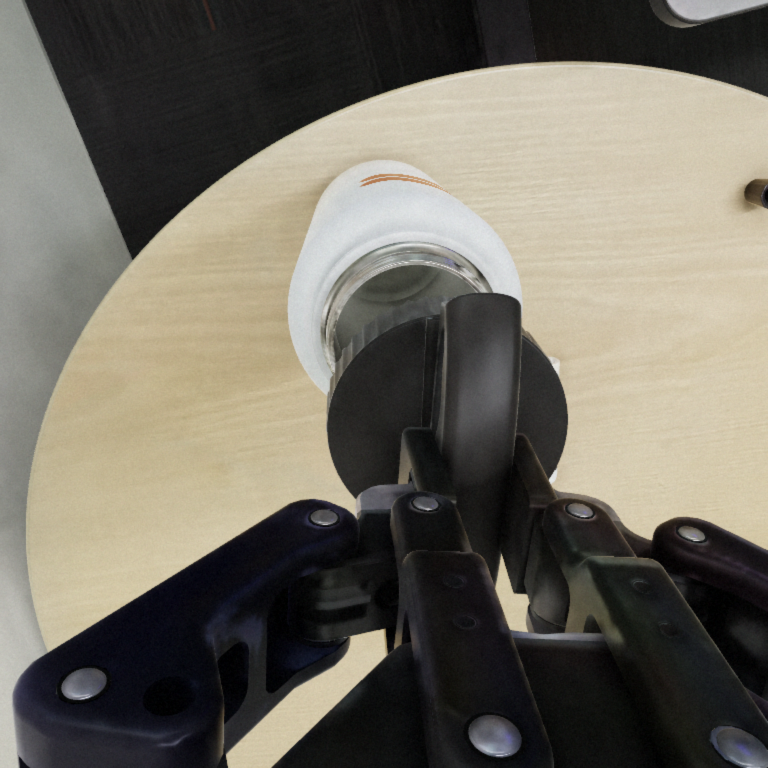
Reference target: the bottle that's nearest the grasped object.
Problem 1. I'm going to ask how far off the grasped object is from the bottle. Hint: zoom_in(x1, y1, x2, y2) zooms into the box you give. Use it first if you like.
zoom_in(270, 210, 680, 620)
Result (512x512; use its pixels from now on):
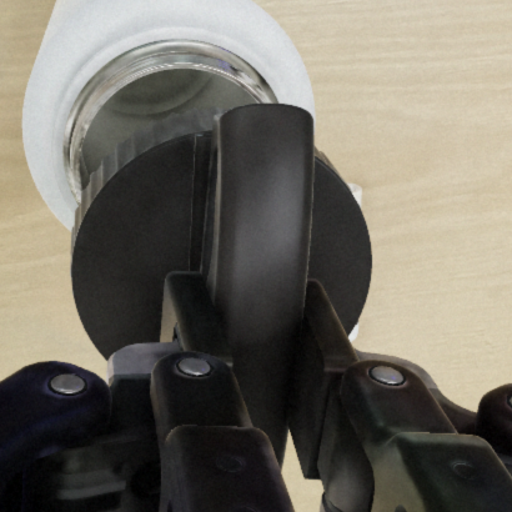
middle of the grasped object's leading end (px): (212, 242)
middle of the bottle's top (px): (180, 168)
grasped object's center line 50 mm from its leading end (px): (241, 337)
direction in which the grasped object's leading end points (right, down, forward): [-0.04, -0.34, 0.94]
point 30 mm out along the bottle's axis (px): (191, 207)
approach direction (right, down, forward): [-0.05, -0.36, 0.93]
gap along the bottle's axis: 25.3 mm
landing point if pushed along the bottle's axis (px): (201, 207)

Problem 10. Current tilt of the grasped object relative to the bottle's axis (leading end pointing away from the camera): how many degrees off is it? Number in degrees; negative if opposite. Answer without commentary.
1

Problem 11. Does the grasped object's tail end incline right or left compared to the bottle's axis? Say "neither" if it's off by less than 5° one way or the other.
neither

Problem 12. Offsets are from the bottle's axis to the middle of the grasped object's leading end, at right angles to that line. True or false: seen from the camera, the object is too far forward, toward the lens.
False
